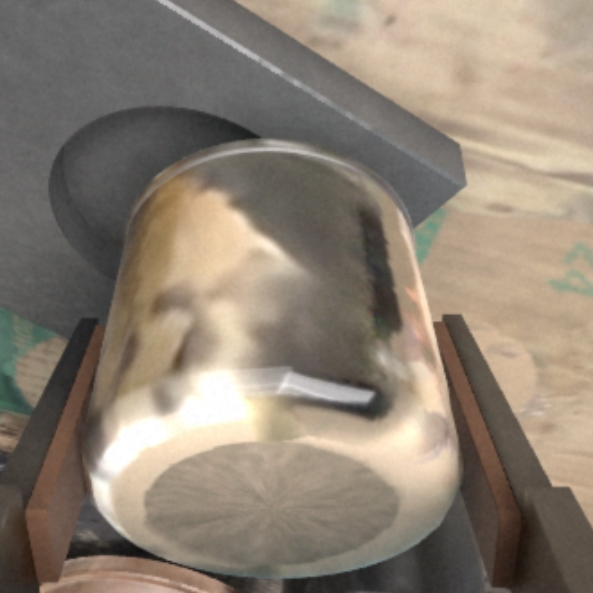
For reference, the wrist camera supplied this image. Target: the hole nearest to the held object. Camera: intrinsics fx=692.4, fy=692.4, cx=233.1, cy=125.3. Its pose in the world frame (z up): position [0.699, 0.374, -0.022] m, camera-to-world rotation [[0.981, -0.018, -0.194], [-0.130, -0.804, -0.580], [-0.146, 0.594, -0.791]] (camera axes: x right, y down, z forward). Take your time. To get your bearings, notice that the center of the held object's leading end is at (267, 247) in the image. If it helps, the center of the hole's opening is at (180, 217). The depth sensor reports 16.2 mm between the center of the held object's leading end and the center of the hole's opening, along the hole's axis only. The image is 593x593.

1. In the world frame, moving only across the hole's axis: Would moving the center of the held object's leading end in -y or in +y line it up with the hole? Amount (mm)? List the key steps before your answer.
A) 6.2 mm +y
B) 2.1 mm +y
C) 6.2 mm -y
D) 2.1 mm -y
Move right ≈ -23.1 mm, along [0.96, -0.29, 0.00]
Move away from the camera ≈ 13.4 mm, along [-0.29, -0.96, 0.00]
y: -23.1 × -0.29 + 13.4 × -0.96 = -6.2 mm
Final answer: C
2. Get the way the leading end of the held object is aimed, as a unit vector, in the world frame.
[-0.12, 0.00, -0.99]
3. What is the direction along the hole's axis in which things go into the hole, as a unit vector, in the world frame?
[0.00, 0.00, -1.00]
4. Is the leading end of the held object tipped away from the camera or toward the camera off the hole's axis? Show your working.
If it were straight, the held object would be seen about 47° from end-on
It's seen about 46° from end-on
Its rear end leans 47 - 46 = 1° toward the camera, so its leading end points away from the camera
Final answer: away
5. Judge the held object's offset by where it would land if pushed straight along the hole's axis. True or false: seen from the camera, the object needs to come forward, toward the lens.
False
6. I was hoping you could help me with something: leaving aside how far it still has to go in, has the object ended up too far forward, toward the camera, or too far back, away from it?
forward
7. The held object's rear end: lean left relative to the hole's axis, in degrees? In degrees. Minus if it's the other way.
-6
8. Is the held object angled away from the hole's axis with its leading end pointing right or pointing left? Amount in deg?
left, 6°
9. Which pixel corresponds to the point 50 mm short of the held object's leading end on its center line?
(269, 450)
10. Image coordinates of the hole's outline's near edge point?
(198, 110)
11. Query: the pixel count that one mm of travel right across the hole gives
3.7
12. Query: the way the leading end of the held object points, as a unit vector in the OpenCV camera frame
[0.03, -0.59, 0.81]
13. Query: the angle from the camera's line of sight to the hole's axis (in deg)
46°
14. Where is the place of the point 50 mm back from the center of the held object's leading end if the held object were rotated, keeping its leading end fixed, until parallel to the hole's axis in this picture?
(237, 450)
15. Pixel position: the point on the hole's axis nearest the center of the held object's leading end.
(166, 262)
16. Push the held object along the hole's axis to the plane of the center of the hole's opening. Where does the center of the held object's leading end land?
(274, 200)
